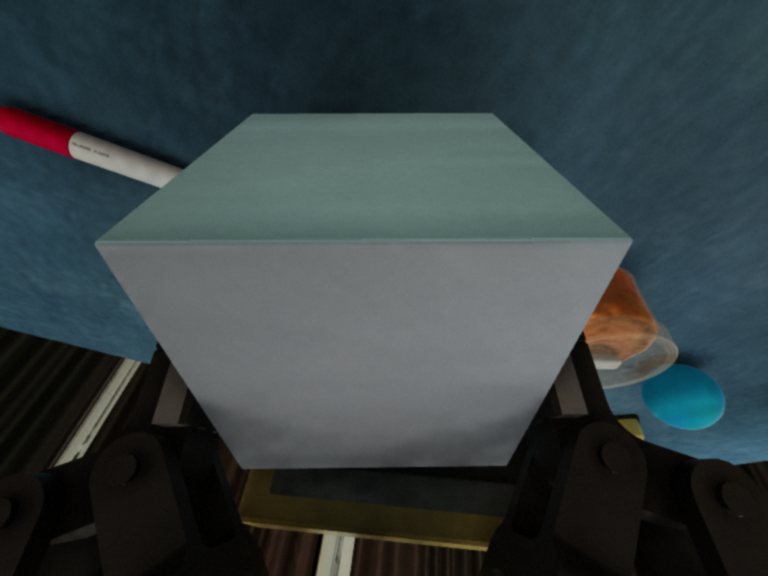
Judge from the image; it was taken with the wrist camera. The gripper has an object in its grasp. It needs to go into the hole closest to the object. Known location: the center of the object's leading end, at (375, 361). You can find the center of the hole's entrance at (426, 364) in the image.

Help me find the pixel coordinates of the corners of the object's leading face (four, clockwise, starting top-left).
(293, 295), (458, 294), (507, 466), (241, 470)
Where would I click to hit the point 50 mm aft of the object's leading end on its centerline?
(372, 234)
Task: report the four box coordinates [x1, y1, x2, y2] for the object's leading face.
[241, 294, 507, 470]
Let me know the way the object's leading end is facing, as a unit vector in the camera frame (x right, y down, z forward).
[0.00, 0.77, 0.64]
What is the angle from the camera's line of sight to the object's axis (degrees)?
38°
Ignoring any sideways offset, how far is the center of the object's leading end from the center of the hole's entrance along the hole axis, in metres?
0.0101 m
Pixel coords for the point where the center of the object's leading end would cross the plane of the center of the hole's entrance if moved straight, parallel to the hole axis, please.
(376, 374)
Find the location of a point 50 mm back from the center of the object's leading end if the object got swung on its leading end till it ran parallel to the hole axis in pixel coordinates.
(372, 258)
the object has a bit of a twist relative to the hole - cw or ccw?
ccw
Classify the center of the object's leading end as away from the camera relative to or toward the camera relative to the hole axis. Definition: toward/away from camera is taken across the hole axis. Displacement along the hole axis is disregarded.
Toward
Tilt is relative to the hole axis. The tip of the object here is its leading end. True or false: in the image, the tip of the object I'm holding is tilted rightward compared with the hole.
True
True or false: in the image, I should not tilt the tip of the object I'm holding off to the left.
False
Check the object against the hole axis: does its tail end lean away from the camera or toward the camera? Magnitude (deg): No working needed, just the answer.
Away, 10°
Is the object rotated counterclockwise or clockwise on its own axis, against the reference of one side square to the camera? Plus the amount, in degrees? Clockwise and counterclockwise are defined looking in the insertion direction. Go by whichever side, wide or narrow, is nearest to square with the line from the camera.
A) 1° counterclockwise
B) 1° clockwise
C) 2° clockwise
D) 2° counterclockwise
C
